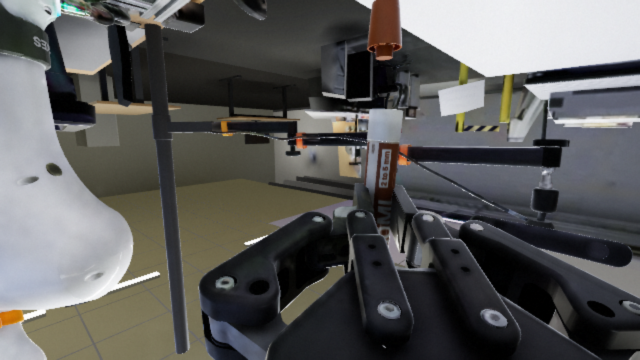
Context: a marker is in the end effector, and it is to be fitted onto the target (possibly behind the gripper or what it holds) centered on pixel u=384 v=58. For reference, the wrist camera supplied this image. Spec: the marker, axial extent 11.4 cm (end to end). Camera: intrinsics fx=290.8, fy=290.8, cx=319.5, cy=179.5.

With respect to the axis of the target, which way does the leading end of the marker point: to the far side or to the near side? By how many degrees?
Near side, 1°
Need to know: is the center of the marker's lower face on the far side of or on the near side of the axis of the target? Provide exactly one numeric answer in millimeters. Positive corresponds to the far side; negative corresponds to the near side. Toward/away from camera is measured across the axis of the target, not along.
-7
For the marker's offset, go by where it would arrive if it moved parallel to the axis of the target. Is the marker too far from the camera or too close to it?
Too close to the camera, by 7 mm.
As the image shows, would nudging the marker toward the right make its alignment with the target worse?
Yes
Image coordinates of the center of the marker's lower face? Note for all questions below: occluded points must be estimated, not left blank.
(386,109)
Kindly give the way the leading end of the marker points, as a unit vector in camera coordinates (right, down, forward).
[0.05, -0.98, -0.19]
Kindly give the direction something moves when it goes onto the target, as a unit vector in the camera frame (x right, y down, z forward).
[-0.01, -0.99, -0.16]
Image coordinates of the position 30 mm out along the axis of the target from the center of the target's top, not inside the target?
(382,113)
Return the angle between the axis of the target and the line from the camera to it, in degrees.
77°
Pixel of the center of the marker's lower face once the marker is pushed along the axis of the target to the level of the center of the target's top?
(387,54)
